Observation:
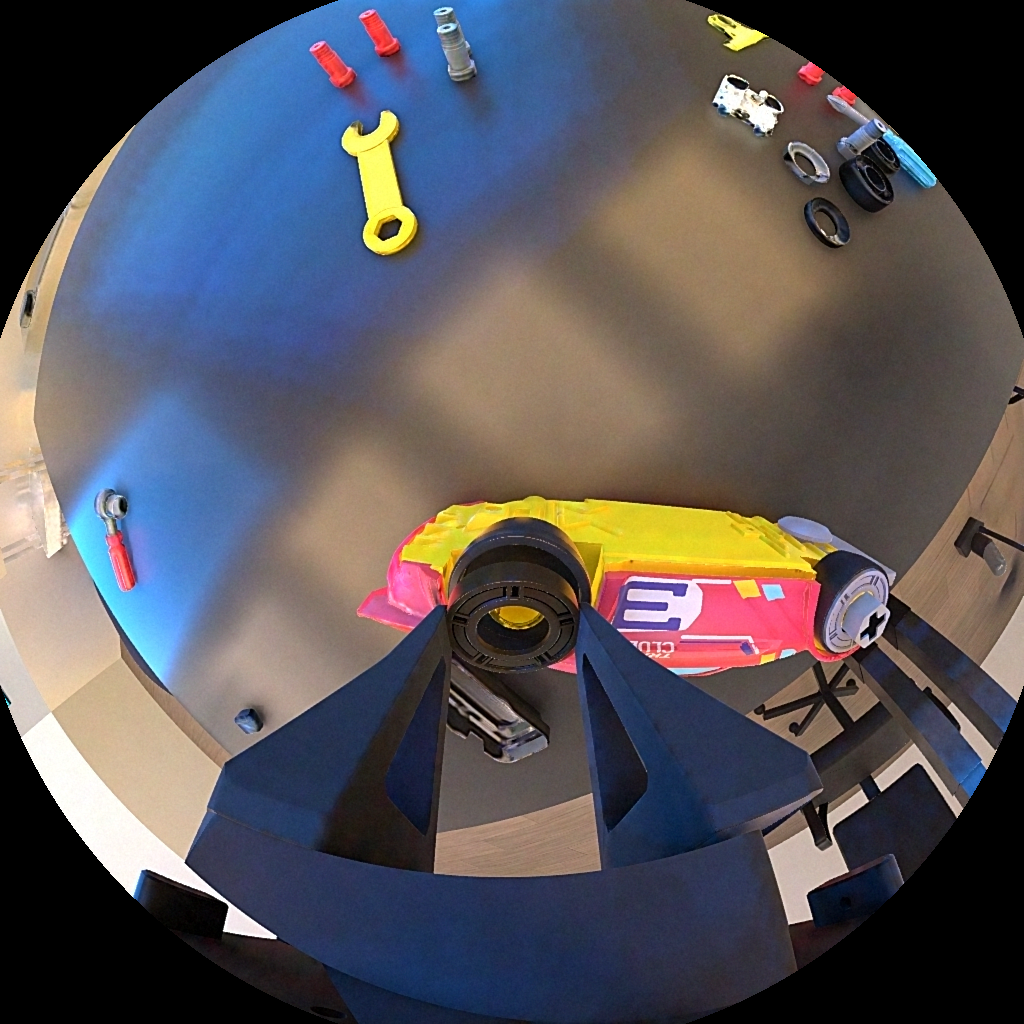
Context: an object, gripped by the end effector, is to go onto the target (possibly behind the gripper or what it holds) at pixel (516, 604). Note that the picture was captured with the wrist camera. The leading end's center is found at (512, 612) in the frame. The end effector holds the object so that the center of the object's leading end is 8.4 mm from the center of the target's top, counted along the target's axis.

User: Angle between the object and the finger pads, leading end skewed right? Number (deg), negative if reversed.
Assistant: +0.2
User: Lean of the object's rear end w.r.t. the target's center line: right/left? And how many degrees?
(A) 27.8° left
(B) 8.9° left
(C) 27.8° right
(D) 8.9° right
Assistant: D
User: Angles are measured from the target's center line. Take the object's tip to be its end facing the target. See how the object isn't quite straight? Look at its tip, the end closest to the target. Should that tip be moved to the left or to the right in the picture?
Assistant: Right
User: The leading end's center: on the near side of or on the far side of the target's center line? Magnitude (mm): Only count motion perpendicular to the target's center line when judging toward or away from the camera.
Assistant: 2 mm to the near side
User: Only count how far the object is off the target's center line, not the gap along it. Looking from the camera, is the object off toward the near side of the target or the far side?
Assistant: Near side
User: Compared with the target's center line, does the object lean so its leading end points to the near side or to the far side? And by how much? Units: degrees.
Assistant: 12.0° to the near side
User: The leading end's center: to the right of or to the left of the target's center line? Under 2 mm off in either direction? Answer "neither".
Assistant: neither
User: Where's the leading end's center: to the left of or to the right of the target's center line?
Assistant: left
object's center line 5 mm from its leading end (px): (512, 624)
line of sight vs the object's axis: 44.6°
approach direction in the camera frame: [0.11, -0.27, 0.96]
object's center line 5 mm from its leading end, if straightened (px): (510, 621)
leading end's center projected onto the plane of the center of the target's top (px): (515, 598)
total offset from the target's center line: 2 mm
